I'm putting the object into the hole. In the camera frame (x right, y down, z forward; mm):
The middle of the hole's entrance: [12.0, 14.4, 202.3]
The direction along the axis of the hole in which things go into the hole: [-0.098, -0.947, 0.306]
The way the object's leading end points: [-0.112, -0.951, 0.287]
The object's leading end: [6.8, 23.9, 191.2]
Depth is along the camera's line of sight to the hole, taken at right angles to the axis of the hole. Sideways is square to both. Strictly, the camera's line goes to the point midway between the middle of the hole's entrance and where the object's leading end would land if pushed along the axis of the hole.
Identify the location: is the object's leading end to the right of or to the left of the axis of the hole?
Left
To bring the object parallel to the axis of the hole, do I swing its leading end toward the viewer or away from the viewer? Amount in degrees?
1° away
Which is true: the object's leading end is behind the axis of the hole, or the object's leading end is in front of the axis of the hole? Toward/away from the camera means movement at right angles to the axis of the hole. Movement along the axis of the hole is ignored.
In front
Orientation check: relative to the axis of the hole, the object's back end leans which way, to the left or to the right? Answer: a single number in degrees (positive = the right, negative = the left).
+1
